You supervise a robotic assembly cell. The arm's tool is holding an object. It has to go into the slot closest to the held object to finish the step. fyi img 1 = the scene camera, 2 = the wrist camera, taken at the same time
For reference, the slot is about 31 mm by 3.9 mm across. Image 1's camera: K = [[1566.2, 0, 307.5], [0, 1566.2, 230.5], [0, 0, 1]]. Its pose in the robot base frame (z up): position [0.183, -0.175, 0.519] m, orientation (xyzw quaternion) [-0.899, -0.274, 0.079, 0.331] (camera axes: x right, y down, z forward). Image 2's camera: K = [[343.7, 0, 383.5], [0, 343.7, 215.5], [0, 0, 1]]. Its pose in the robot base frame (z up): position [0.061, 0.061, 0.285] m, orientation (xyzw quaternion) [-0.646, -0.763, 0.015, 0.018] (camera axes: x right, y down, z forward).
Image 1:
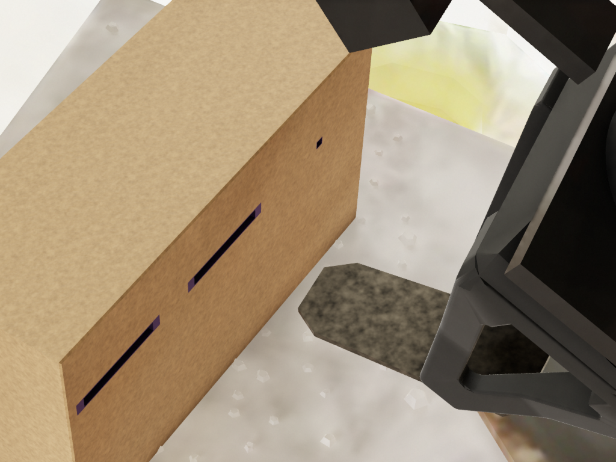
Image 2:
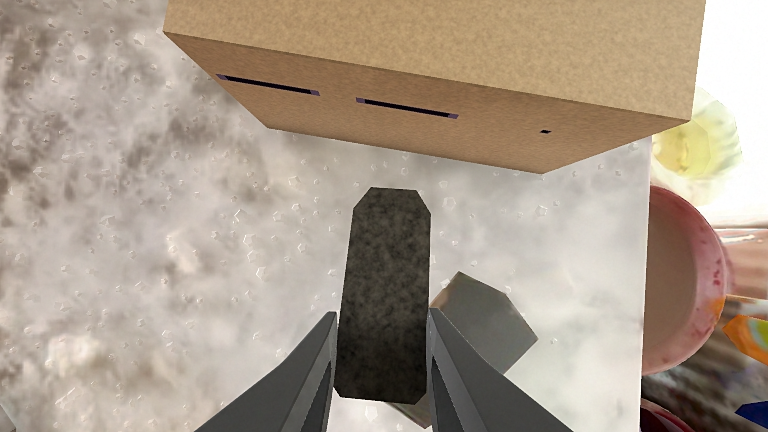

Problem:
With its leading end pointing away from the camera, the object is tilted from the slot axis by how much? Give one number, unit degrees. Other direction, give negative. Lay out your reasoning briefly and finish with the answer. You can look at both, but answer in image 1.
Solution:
If it were straight, the object would be seen about 72° from end-on
It's seen about 70° from end-on
Its back end leans 72 - 70 = 2° nearer to the camera, so its leading end points further from the camera
Final answer: +2
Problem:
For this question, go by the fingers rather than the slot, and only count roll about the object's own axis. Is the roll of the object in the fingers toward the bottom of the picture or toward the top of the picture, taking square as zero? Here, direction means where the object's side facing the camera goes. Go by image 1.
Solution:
down
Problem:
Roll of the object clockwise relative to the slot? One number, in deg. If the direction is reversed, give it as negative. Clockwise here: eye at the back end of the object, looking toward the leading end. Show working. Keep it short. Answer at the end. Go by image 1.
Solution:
Across its leading end, its midline runs from (296, 312) to (325, 266)
Matched to the slot, that would run from (296, 311) to (326, 268)
So it's rolled about 4° anticlockwise
Final answer: -4
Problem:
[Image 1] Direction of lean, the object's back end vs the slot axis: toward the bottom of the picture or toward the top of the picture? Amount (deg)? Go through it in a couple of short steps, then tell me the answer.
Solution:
Leading end at (311, 289)
50 mm back along its center line: (471, 350)
If it were straight, that would be at (463, 371)
The difference has a component of 22.6 px toward the top of the picture
At about 3.63 px/mm, that's 22.6 / 3.63 = 6.2 mm
Its back end leans asin(6.2 / 50) = 7° that way, so its leading end points toward the bottom of the picture
Final answer: up, 7 degrees
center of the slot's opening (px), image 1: (225, 246)
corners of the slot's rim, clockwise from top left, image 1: (255, 209), (255, 217), (194, 285), (194, 276)
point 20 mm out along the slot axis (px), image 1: (282, 277)
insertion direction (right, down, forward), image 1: [-0.84, -0.44, 0.32]
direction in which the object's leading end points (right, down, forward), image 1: [-0.88, -0.32, 0.35]
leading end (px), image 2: (393, 189)
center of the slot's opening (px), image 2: (407, 108)
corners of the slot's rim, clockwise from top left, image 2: (364, 99), (450, 113), (448, 117), (365, 103)
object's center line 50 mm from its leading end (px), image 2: (382, 335)
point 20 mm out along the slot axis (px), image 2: (397, 162)
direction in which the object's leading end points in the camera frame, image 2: [0.08, -0.99, 0.14]
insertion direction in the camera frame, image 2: [0.17, -0.99, 0.05]
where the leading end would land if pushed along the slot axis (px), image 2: (407, 106)
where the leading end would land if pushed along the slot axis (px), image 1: (225, 243)
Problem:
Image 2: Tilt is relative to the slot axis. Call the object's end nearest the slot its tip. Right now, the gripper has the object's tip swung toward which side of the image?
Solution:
Left
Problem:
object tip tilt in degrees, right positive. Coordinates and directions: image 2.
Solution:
-5
